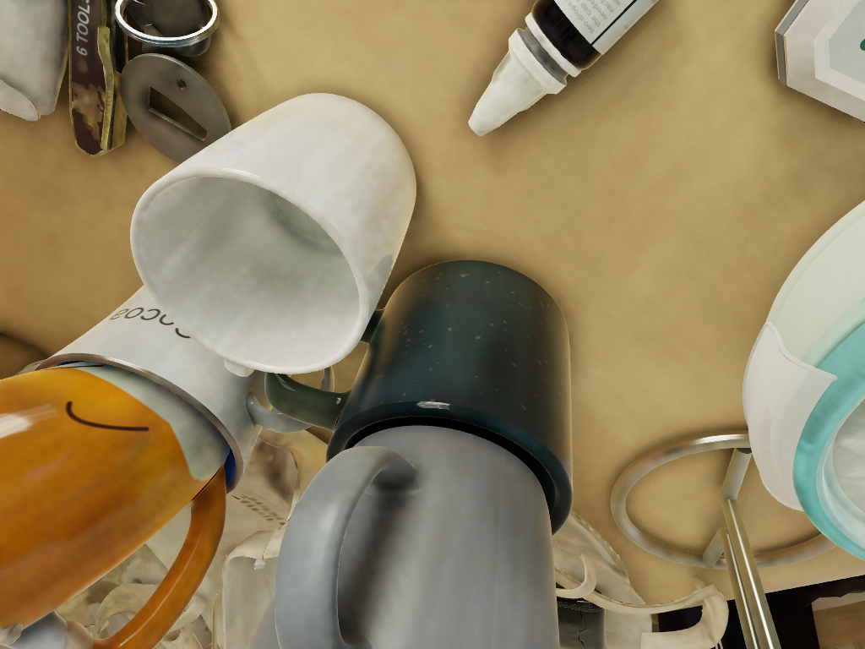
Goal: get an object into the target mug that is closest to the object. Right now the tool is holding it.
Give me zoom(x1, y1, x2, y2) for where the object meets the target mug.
zoom(270, 279, 640, 649)
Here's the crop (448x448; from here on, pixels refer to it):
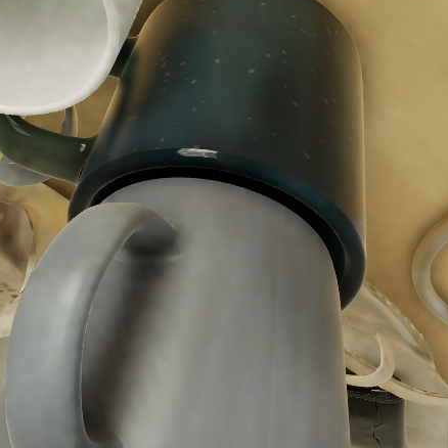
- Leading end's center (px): (207, 257)
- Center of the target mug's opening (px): (209, 260)
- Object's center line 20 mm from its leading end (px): (194, 319)
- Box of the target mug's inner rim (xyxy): [79, 168, 349, 331]
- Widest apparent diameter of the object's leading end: 249 px
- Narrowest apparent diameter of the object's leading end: 140 px
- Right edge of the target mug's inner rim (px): (346, 290)
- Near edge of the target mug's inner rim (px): (226, 172)
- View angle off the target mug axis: 58.0 degrees
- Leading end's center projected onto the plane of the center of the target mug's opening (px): (208, 249)
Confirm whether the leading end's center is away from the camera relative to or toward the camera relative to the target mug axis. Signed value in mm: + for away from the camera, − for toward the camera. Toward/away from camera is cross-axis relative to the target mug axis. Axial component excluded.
-5
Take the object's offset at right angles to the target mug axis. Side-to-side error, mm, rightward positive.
-1 mm
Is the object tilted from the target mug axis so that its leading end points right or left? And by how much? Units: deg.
0.0 degrees
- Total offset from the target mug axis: 6 mm
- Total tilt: 0.2 degrees
